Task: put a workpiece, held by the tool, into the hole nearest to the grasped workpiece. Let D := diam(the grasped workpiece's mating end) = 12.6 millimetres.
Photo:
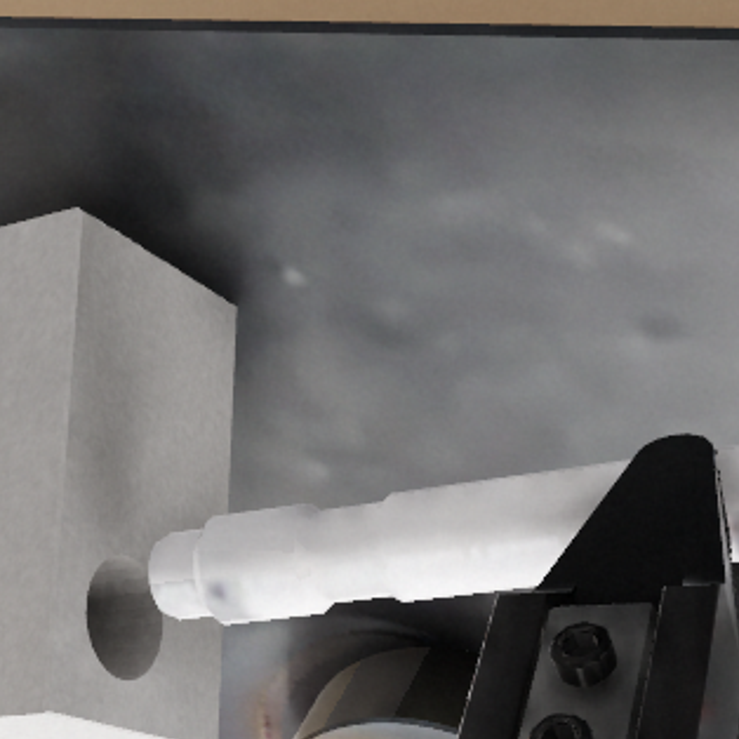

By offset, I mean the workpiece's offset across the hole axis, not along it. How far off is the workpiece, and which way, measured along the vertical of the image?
4.2 mm toward the top
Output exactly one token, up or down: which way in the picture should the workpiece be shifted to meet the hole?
down
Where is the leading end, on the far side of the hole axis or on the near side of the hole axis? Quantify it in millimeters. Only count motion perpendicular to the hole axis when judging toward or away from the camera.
Near side, 2.0 mm
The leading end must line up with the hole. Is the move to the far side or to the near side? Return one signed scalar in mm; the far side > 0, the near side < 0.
2.0
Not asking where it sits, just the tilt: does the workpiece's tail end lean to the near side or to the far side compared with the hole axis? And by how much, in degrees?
Far side, 9.9°
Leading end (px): (163, 578)
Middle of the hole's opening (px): (125, 617)
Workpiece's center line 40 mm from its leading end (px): (490, 535)
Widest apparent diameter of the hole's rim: 126 px
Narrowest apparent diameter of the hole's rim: 76 px
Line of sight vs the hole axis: 52.7°
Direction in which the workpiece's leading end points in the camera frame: [-0.94, 0.12, 0.33]
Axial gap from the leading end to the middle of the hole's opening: 7.6 mm
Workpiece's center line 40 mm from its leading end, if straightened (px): (468, 540)
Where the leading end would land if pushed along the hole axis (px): (111, 584)
